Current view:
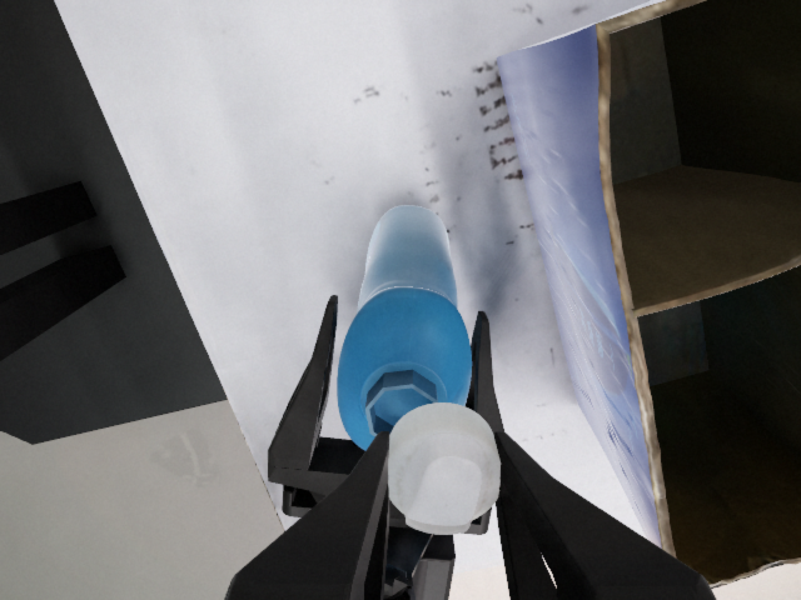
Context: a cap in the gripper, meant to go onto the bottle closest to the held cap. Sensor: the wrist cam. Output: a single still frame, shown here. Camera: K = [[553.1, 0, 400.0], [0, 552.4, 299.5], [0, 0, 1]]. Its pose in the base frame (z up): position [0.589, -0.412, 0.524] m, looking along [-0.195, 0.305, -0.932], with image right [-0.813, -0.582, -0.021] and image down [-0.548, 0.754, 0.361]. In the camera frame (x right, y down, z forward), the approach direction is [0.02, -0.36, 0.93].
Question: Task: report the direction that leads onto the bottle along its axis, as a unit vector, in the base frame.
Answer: [0.00, 0.00, -1.00]

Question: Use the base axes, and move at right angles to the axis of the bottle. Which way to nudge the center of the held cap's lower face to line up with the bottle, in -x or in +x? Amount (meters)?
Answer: +x, 0.0056 m

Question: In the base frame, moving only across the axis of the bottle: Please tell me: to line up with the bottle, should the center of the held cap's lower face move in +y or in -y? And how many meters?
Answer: +y, 0.0124 m

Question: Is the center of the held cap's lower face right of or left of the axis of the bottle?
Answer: Right

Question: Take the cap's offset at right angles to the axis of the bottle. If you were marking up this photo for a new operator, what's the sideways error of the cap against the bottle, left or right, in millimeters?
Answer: Right, 12.0 mm

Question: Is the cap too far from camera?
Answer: No

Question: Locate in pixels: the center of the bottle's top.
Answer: [402, 417]

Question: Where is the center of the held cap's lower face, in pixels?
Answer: [441, 448]

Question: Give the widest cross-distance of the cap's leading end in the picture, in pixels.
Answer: 107 px

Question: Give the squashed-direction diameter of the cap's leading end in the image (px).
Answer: 88 px

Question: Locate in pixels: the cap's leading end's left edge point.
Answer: [387, 449]

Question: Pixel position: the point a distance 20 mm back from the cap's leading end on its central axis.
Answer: [445, 496]

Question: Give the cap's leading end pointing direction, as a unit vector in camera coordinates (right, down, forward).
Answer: [0.02, -0.38, 0.93]

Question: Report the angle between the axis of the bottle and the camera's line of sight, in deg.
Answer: 33°

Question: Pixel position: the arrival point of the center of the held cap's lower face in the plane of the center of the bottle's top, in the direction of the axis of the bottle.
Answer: [437, 400]

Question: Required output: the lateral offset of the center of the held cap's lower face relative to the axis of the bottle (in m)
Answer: 0.0136 m
